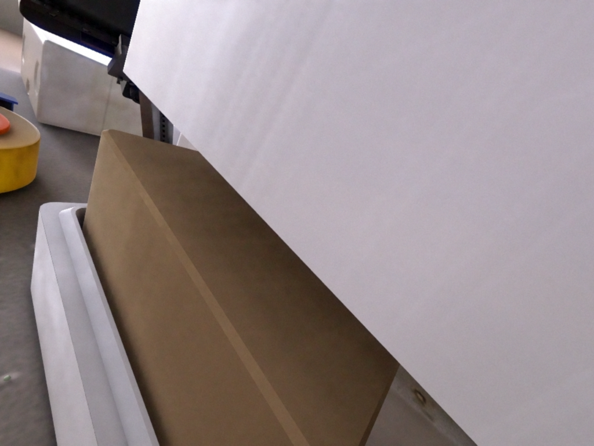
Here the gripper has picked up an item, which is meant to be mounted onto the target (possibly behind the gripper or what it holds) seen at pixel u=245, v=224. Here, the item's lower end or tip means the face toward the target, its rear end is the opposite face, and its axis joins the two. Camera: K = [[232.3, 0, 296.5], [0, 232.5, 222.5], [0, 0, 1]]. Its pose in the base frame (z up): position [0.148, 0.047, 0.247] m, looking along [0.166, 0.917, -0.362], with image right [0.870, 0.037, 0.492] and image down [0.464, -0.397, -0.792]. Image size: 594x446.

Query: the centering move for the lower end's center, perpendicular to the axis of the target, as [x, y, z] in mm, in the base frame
[-29.7, -0.4, 0.0]

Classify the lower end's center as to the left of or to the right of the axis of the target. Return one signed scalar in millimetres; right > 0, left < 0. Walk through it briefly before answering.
Lower end at (324, 201), target at (245, 224)
Gap along the axis ≈ 31.7 mm
Pushed straight on, it lands at (294, 248)
Its miss has a component of 54.6 px right
Scale that way ≈ 1.85 px/mm
Offset = 54.6 / 1.85 = 29.5 mm
Answer: 29.5

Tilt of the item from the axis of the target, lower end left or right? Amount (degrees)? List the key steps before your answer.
Lower end at (324, 201)
50 mm back along its center line: (388, 105)
If it were straight, that would be at (387, 104)
The difference has a component of 2.1 px right
At about 2.32 px/mm, that's 2.1 / 2.32 = 0.9 mm
Its rear end leans asin(0.9 / 50) = 1° that way, so its lower end points left
Answer: Left, 1°

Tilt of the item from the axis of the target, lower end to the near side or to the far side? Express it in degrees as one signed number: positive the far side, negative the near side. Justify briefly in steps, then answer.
If it were straight, the item would be seen about 77° from end-on
It's seen about 78° from end-on
Its rear end leans 78 - 77 = 1° to the far side, so its lower end points to the near side
Answer: -1

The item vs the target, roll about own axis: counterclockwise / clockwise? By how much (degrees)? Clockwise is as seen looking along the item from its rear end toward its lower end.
0°

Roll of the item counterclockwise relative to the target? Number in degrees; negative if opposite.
0

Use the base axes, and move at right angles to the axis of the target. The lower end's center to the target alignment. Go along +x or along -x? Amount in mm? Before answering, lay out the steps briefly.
Move right ≈ -29.5 mm, along [0.99, -0.10, 0.00]
Move to the far side ≈ -3.5 mm, along [0.10, 0.99, 0.00]
x: -29.5 × 0.99 + -3.5 × 0.1 = -29.6 mm
Answer: -x, 29.6 mm

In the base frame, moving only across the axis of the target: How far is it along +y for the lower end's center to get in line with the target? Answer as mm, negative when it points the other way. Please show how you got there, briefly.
Move right ≈ -29.5 mm, along [0.99, -0.10, 0.00]
Move to the far side ≈ -3.5 mm, along [0.10, 0.99, 0.00]
y: -29.5 × -0.1 + -3.5 × 0.99 = -0.5 mm
Answer: -0.5

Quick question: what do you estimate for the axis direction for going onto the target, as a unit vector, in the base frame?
[0.00, 0.00, -1.00]

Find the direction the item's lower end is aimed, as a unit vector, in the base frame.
[-0.02, -0.02, -1.00]
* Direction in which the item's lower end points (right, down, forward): [-0.51, 0.79, 0.34]
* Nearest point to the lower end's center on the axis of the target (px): (272, 171)
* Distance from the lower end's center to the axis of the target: 29.7 mm
